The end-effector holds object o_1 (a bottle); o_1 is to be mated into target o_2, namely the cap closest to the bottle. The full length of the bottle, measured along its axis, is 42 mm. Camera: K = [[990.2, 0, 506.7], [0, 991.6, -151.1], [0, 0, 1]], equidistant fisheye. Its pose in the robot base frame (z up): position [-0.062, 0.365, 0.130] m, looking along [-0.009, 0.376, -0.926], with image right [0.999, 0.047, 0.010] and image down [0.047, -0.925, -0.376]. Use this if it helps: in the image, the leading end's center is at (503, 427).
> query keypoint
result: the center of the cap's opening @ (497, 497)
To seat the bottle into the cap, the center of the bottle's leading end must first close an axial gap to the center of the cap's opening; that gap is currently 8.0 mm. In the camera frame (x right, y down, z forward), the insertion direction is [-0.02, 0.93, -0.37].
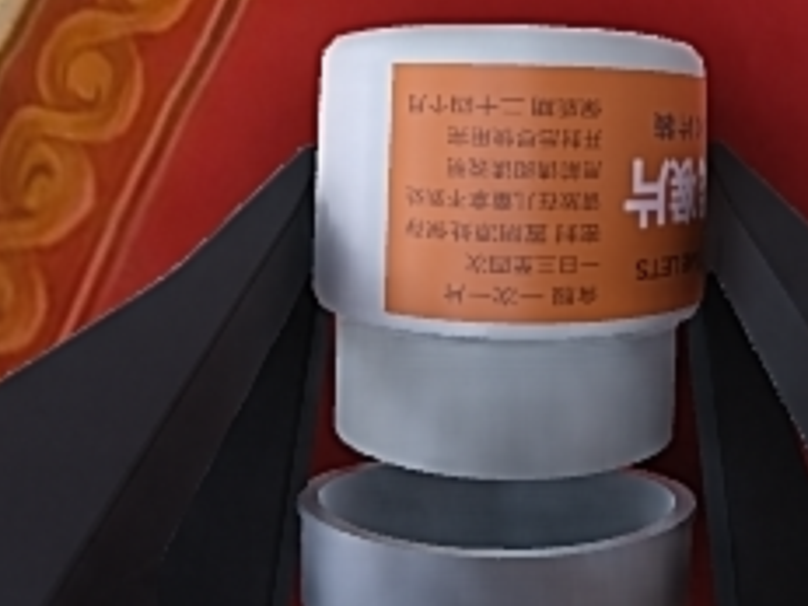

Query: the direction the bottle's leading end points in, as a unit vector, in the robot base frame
[0.02, -1.00, -0.08]

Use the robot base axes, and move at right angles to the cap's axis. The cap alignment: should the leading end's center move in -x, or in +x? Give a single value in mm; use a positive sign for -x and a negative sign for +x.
+0.6

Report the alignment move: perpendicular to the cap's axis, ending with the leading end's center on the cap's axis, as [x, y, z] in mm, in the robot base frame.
[-0.6, 0.0, 0.5]

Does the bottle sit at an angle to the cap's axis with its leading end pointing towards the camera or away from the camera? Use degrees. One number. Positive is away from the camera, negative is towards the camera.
+4

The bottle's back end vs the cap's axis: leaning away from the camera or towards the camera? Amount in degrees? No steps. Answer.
towards, 4 degrees
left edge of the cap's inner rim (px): (320, 488)
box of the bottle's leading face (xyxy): [336, 389, 671, 479]
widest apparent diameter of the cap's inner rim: 356 px
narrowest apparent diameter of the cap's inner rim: 90 px
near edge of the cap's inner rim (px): (495, 550)
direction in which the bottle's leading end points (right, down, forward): [-0.03, 0.95, -0.30]
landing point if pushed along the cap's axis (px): (502, 496)
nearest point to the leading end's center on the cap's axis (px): (498, 428)
